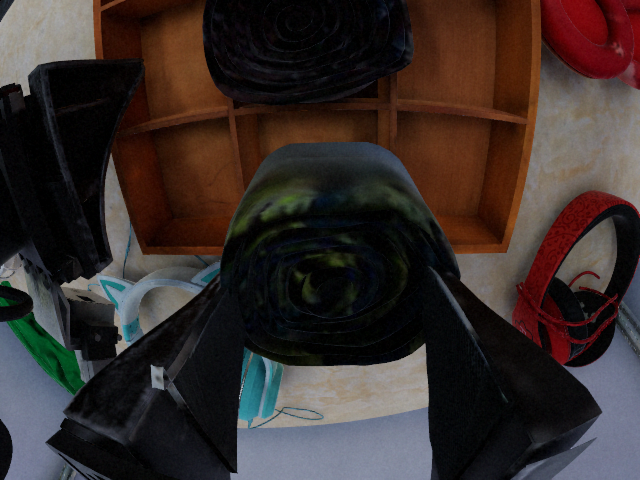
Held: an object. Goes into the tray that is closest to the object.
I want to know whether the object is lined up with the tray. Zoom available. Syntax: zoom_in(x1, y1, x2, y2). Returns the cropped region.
zoom_in(90, 0, 460, 370)
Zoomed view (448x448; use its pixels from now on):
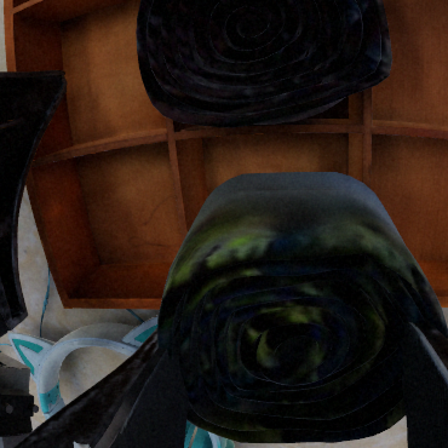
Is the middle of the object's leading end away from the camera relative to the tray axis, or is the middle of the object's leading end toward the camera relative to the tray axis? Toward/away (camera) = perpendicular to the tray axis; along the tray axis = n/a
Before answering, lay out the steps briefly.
Leading end at (295, 261), tray at (272, 222)
Gap along the axis ≈ 17.1 mm
Pushed straight in, it lands at (295, 245)
Its miss has a component of 20.8 px away from the camera
Scale that way ≈ 2.01 px/mm
Offset = 20.8 / 2.01 = 10.3 mm
Answer: away
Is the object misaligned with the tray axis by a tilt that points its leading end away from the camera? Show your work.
If it were straight, the object would be seen about 26° from end-on
It's seen about 31° from end-on
Its rear end leans 31 - 26 = 5° away from the camera, so its leading end points toward the camera
Answer: no
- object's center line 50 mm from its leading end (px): (297, 344)
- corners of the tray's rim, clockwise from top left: (174, 140), (364, 131), (355, 298), (198, 299)
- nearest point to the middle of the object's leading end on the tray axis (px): (269, 236)
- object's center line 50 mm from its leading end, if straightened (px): (295, 334)
